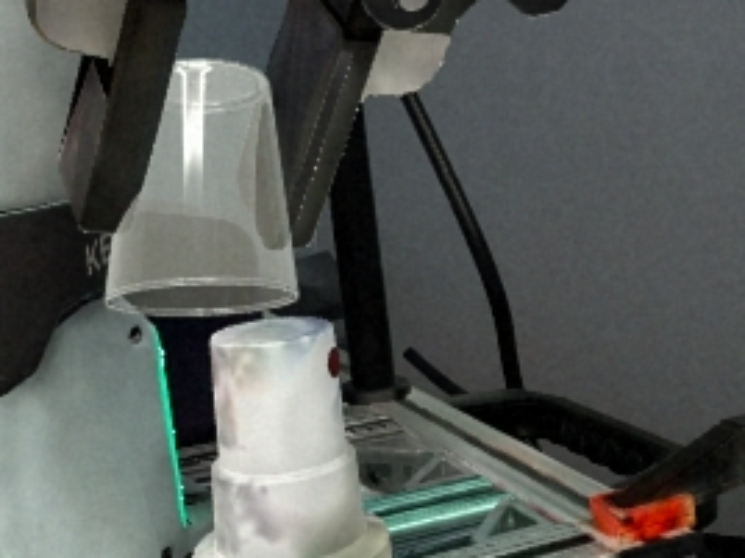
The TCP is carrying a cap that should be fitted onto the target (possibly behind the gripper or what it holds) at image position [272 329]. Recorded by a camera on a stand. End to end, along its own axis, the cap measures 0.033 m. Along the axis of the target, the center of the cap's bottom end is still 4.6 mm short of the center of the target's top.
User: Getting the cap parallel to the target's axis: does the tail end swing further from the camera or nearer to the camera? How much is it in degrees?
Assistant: Nearer, 19.0°
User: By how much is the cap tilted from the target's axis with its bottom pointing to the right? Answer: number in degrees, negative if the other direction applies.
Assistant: -4.1
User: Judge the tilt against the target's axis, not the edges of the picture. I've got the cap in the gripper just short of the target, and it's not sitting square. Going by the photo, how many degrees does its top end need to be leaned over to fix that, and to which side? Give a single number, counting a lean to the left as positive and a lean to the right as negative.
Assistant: 4.1°
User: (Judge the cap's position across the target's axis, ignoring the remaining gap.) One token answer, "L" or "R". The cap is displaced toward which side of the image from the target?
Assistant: L
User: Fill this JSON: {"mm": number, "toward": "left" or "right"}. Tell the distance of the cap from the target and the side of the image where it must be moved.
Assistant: {"mm": 9, "toward": "right"}
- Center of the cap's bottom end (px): (202, 301)
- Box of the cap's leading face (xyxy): [103, 283, 299, 316]
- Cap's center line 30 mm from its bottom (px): (200, 101)
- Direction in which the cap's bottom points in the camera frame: [0.06, 0.95, -0.31]
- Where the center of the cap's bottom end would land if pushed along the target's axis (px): (205, 333)
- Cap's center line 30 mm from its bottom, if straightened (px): (183, 90)
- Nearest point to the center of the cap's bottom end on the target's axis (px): (269, 297)
